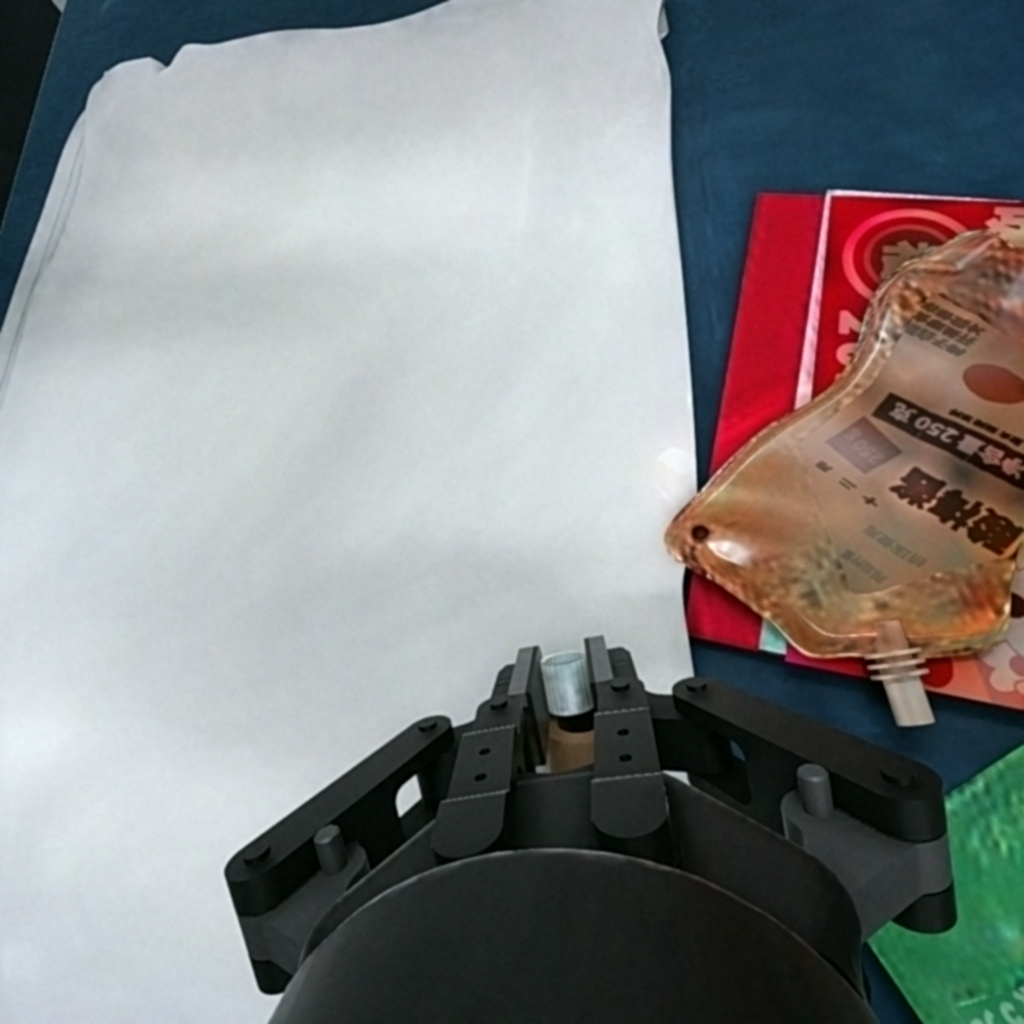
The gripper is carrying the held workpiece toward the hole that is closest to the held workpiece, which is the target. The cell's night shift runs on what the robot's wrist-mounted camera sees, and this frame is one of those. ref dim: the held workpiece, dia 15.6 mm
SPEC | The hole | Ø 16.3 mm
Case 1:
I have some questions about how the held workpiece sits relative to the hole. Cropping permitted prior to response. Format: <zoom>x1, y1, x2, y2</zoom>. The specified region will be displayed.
<zoom>520, 620, 660, 760</zoom>
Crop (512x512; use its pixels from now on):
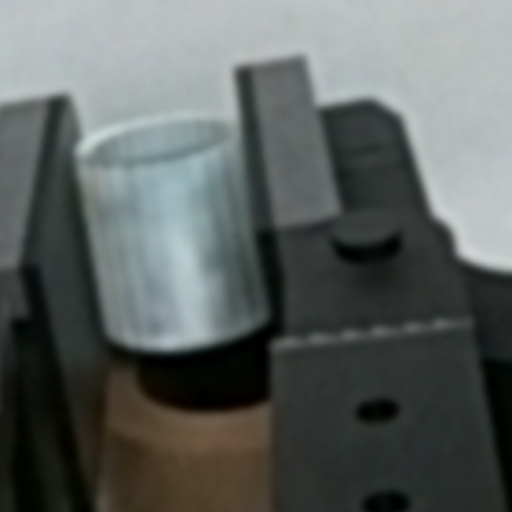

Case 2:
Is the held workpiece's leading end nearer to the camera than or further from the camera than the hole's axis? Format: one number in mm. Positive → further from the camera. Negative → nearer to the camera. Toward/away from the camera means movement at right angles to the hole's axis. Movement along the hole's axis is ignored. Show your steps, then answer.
Leading end at (192, 320), hole at (227, 363)
Gap along the axis ≈ 2.0 mm
Pushed straight in, it lands at (196, 340)
Its miss has a component of 27.8 px further from the camera
Scale that way ≈ 5.57 px/mm
Offset = 27.8 / 5.57 = 5.0 mm
Final answer: 5.0

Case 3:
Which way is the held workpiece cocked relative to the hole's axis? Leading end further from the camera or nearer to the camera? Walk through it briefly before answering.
If it were straight, the held workpiece would be seen about 63° from end-on
It's seen about 71° from end-on
Its tail end leans 71 - 63 = 8° further from the camera, so its leading end points nearer to the camera
Final answer: nearer
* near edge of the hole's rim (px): (237, 411)
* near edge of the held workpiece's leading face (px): (197, 351)
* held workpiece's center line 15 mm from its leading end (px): (161, 154)
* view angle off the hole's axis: 62°
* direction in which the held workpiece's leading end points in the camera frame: [0.18, 0.98, -0.01]
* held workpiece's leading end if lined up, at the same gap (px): (223, 342)
